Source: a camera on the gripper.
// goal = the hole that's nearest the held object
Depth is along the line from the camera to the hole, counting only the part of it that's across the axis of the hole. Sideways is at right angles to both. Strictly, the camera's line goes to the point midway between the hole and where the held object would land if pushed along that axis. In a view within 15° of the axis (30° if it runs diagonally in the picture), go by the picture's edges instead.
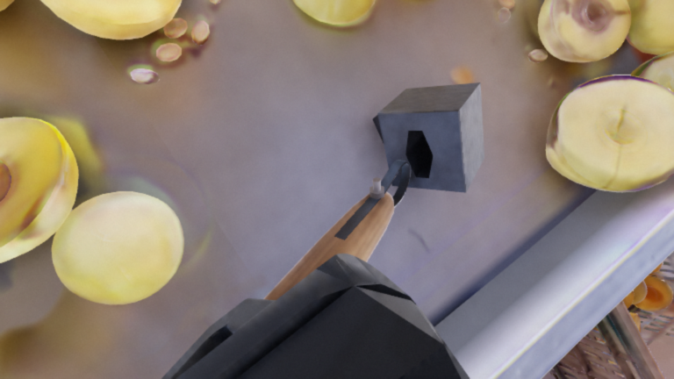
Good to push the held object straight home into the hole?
Not yet. Shift the held object 8.5 mm toward the camera. Then slide it straight in.
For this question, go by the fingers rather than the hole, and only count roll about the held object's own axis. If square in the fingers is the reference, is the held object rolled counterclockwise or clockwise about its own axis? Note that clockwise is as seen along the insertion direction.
Clockwise
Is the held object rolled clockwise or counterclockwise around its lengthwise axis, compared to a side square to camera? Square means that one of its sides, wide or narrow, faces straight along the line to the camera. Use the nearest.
Counterclockwise
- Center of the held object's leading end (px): [406, 170]
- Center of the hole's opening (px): [419, 155]
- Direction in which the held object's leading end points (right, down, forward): [0.52, -0.53, 0.66]
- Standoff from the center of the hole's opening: 2.9 mm
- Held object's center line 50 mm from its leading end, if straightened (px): [351, 239]
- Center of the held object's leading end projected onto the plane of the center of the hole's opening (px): [409, 167]
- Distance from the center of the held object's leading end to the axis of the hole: 8.5 mm
